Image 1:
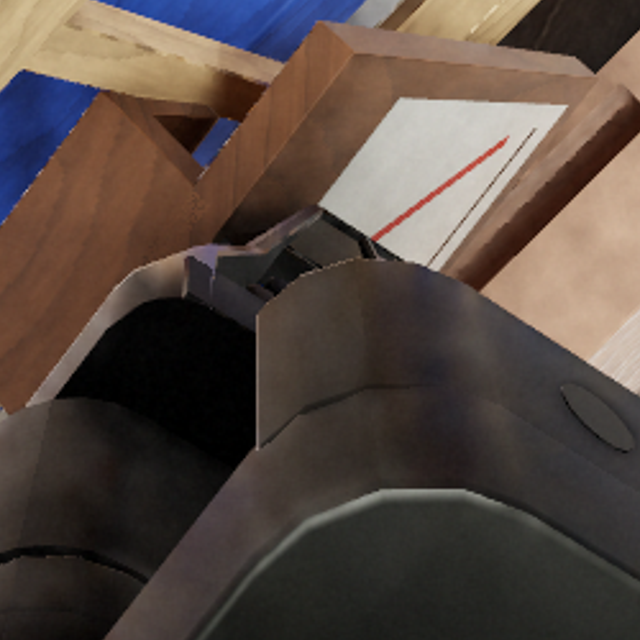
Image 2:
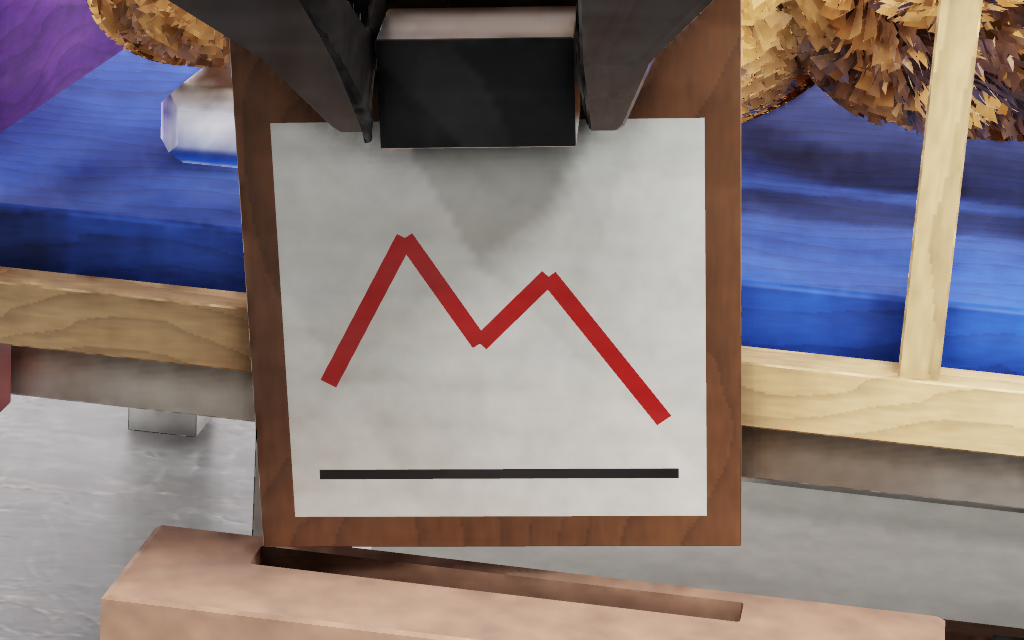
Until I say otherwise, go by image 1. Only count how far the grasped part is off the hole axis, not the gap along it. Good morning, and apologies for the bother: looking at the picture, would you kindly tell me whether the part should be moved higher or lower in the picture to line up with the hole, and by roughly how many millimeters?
Lower, by 2.0 mm
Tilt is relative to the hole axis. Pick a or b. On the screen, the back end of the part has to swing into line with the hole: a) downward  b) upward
b
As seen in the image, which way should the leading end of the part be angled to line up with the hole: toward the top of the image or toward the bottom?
bottom
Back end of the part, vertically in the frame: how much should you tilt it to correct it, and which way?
6°, up
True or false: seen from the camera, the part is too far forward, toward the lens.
False
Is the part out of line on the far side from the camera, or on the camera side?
On the far side from the camera, 2.0 mm.
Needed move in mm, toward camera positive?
2.0 mm
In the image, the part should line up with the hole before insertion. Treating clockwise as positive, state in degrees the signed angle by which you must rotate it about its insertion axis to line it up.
+6°
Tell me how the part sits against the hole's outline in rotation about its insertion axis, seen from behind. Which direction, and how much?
Counterclockwise, 6 degrees
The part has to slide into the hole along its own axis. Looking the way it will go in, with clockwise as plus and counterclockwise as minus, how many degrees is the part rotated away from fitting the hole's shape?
-6°
